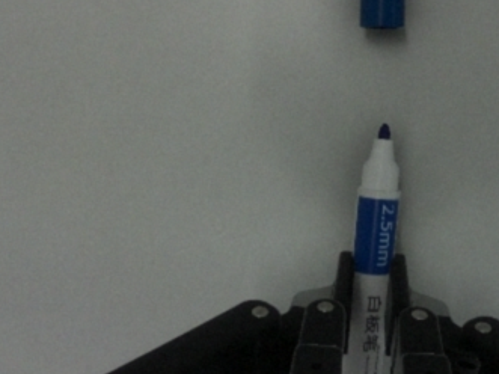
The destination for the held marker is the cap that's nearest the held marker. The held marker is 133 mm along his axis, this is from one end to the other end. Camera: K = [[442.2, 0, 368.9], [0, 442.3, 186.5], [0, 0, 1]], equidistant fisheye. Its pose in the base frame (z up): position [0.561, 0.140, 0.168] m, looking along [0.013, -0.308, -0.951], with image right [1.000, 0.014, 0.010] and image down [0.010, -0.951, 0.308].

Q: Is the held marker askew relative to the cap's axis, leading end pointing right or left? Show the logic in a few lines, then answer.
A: Leading end at (385, 123)
50 mm back along its center line: (372, 258)
If it were straight, that would be at (382, 248)
The difference has a component of 9.0 px left
At about 2.59 px/mm, that's 9.0 / 2.59 = 3.5 mm
Its tail end leans asin(3.5 / 50) = 4° that way, so its leading end points right
Answer: right
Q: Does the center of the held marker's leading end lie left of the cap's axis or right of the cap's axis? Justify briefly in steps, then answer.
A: Leading end at (385, 123), cap at (382, 28)
Gap along the axis ≈ 34.6 mm
Pushed straight in, it lands at (387, 28)
Its miss has a component of 5.1 px right
Scale that way ≈ 2.83 px/mm
Offset = 5.1 / 2.83 = 1.8 mm
Answer: right
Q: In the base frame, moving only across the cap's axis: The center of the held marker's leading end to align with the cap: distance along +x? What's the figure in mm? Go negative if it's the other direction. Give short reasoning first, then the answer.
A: Move right ≈ -1.8 mm, along [1.00, 0.00, 0.04]
Move farther from the camera ≈ 0.5 mm, along [0.04, 0.00, -1.00]
x: -1.8 × 1.0 + 0.5 × 0.04 = -1.8 mm
Answer: -1.8
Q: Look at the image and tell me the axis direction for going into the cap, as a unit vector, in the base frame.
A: [0.00, 1.00, 0.00]
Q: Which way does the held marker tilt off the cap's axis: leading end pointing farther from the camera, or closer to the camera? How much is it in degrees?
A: farther, 14 degrees
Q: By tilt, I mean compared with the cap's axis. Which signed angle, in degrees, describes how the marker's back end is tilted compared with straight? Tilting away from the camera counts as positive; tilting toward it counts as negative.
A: -14°
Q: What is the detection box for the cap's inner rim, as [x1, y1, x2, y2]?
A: [362, 27, 401, 28]
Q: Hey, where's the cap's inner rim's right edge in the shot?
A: (401, 28)
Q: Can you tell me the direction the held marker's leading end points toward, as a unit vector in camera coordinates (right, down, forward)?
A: [0.09, -0.99, -0.07]
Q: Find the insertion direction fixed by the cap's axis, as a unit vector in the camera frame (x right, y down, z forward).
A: [0.01, -0.95, -0.31]
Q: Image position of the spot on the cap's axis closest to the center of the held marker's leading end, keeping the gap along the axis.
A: (380, 123)
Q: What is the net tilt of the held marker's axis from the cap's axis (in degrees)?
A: 15 degrees
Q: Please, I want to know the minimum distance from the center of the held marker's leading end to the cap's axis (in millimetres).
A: 1.9 mm
